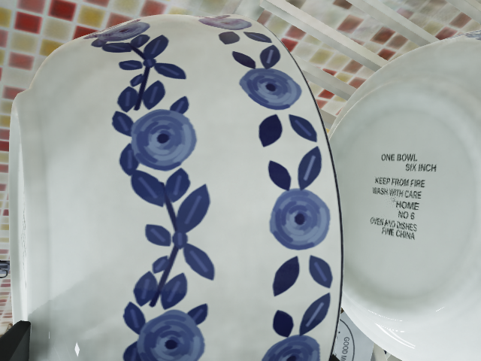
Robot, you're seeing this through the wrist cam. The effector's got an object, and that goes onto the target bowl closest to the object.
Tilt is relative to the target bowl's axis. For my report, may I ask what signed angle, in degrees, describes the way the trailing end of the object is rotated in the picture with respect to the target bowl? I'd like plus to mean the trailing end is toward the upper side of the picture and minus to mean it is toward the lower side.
-6°
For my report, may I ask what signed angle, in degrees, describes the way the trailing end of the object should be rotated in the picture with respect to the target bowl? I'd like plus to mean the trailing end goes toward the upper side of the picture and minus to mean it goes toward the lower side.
+6°
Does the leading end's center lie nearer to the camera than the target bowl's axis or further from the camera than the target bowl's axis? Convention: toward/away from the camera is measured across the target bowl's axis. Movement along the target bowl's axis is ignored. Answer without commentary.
Further
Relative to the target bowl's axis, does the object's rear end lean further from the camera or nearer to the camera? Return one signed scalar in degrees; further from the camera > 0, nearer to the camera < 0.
1
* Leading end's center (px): (212, 224)
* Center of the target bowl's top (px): (387, 199)
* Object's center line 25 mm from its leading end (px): (149, 229)
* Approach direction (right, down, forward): [0.87, 0.08, 0.49]
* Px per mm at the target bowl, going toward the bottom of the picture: 2.6
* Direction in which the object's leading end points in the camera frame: [0.88, -0.02, 0.48]
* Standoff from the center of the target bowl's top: 54.8 mm
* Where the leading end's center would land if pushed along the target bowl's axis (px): (323, 229)
